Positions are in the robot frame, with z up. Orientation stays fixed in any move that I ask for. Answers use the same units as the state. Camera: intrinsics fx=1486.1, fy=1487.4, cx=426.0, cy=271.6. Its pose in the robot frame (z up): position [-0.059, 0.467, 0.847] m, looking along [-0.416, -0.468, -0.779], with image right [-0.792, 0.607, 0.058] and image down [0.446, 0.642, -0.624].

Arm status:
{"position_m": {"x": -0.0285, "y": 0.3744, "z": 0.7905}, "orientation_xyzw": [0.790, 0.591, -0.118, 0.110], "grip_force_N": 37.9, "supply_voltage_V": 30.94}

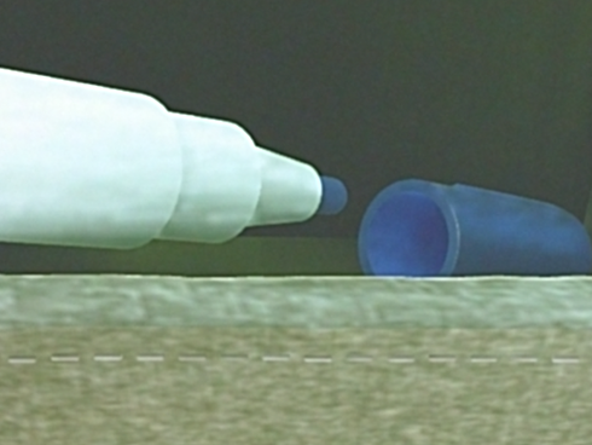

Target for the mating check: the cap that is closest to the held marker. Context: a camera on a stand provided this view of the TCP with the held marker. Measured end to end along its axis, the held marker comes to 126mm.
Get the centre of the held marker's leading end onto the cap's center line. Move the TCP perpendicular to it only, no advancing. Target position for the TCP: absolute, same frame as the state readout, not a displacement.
{"x": -0.0252, "y": 0.3736, "z": 0.7865}

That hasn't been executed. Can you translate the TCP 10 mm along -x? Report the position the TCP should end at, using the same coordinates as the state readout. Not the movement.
{"x": -0.0385, "y": 0.3744, "z": 0.7905}

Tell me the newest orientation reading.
[0.790, 0.591, -0.118, 0.110]
